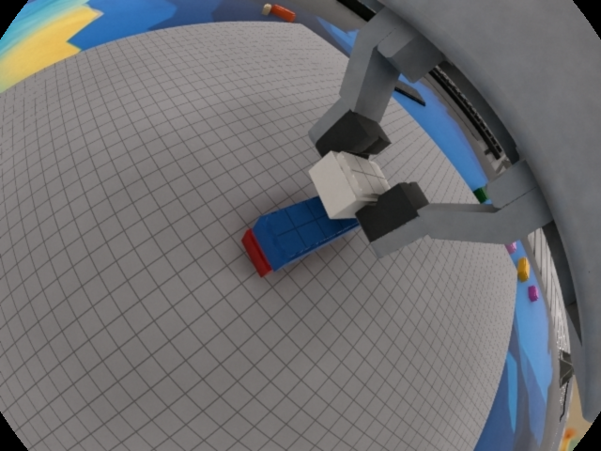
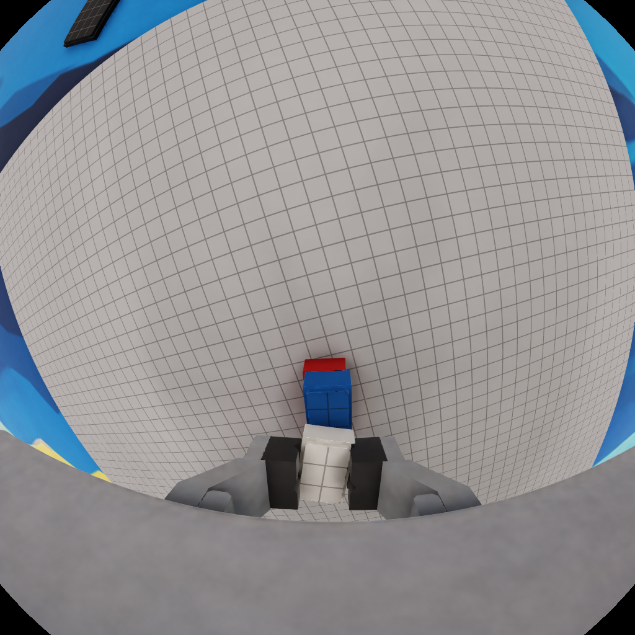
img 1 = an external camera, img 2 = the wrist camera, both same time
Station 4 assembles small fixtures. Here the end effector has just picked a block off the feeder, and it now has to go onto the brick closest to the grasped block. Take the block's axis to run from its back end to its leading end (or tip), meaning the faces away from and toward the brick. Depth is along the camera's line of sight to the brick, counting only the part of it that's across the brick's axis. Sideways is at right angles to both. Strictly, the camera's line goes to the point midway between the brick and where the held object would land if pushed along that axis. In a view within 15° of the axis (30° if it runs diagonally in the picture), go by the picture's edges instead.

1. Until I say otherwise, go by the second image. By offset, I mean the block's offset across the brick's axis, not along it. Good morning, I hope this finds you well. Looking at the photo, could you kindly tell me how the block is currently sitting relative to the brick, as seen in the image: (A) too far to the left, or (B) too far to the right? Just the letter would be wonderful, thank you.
A
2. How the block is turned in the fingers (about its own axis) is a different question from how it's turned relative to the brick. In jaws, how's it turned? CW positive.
+8°
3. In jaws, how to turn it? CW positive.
-8°
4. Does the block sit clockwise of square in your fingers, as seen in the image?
Yes
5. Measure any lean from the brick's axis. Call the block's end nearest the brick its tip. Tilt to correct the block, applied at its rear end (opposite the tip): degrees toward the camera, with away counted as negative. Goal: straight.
-16°
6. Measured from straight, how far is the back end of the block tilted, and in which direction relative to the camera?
16°, toward the camera
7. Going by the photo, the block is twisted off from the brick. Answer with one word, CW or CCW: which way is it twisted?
CW
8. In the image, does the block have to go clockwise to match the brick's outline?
No.
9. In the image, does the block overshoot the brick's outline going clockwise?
Yes.
